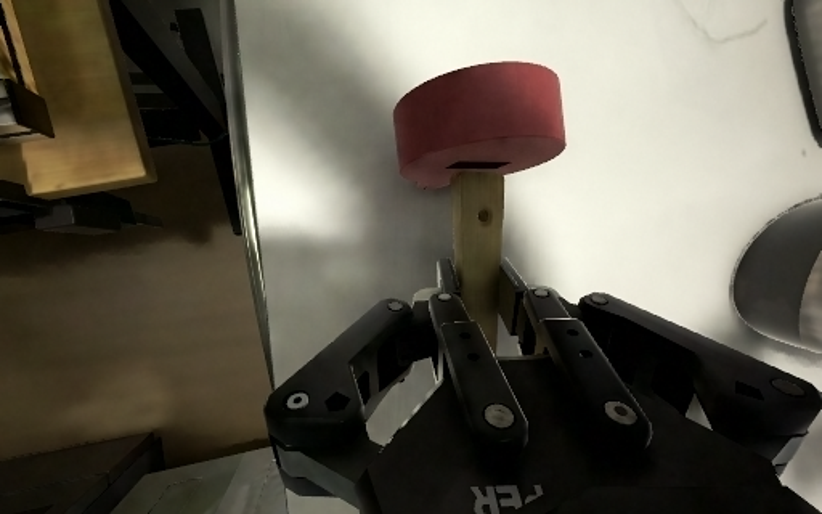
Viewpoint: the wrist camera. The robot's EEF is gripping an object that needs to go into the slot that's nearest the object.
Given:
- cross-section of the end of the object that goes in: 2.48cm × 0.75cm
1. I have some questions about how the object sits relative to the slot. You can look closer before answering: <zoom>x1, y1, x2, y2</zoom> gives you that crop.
<zoom>350, 130, 570, 350</zoom>
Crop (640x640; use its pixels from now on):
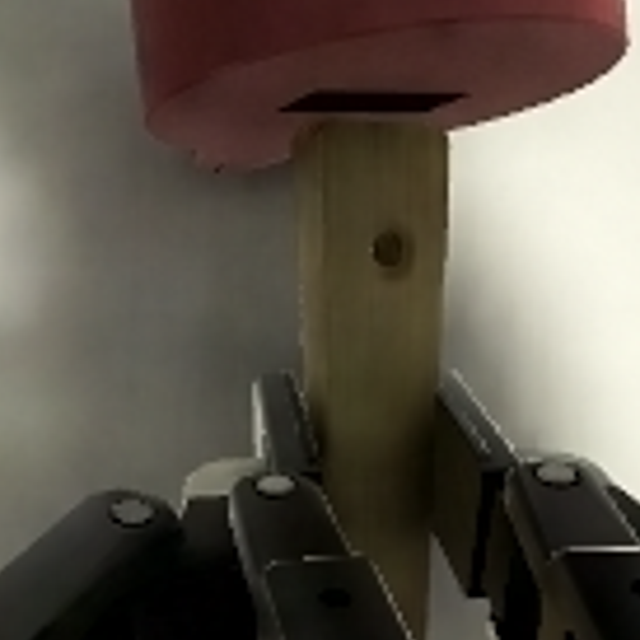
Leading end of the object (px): (371, 123)
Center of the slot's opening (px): (374, 102)
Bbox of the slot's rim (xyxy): [273, 90, 474, 112]
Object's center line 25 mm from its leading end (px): (374, 287)
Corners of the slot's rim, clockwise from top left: (273, 112), (314, 90), (474, 92), (426, 112)
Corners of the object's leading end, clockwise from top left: (292, 124), (320, 116), (448, 121), (416, 129)
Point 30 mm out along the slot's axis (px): (395, 302)
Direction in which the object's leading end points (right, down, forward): [-0.04, -0.99, -0.10]
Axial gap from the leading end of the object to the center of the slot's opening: 2.3 mm
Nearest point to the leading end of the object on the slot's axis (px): (376, 118)
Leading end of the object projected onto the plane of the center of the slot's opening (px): (369, 108)
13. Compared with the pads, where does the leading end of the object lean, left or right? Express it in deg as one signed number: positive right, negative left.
-1
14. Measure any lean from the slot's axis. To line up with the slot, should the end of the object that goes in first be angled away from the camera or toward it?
away
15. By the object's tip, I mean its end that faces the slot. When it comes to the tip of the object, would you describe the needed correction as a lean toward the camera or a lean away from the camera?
Away
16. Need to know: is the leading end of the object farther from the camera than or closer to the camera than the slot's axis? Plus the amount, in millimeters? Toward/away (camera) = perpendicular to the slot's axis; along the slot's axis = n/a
Can't tell exactly from this view: probably between 1.0 mm closer and 12.0 mm farther. A closer look or another angle would help.
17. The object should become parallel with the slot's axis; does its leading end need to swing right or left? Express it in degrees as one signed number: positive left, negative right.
5
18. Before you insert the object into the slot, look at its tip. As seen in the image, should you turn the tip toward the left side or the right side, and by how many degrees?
The left side, 5 degrees
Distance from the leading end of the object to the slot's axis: 3.3 mm
